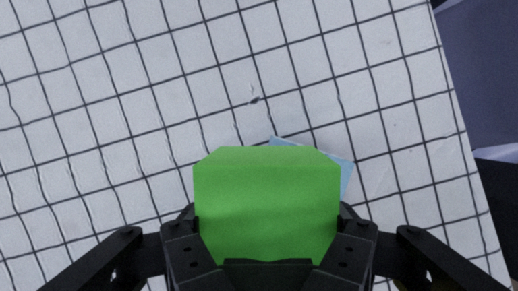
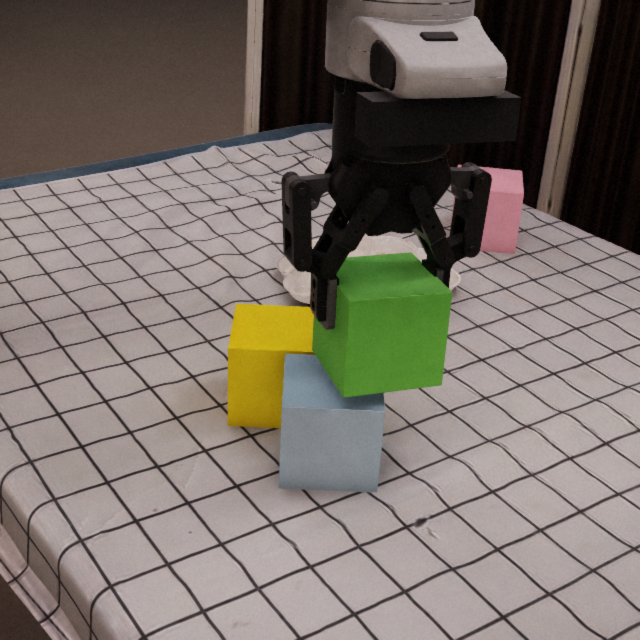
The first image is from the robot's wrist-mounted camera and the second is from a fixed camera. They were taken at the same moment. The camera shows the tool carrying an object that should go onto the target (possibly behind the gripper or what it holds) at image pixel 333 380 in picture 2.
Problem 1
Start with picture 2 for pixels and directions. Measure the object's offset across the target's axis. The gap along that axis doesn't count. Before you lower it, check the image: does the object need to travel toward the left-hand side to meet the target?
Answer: Yes
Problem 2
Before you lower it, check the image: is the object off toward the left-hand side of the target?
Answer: No
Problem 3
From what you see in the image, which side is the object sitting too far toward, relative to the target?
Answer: The right
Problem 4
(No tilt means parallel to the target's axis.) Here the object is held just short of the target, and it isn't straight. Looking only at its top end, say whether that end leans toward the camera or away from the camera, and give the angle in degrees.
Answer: Away from the camera, 3°
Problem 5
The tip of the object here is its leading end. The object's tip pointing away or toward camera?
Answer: toward
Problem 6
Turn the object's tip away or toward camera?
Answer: away
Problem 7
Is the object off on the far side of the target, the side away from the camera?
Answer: Yes
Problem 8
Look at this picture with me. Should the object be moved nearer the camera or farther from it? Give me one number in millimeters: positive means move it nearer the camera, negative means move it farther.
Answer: +7 mm
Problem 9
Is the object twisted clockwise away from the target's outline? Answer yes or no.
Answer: No
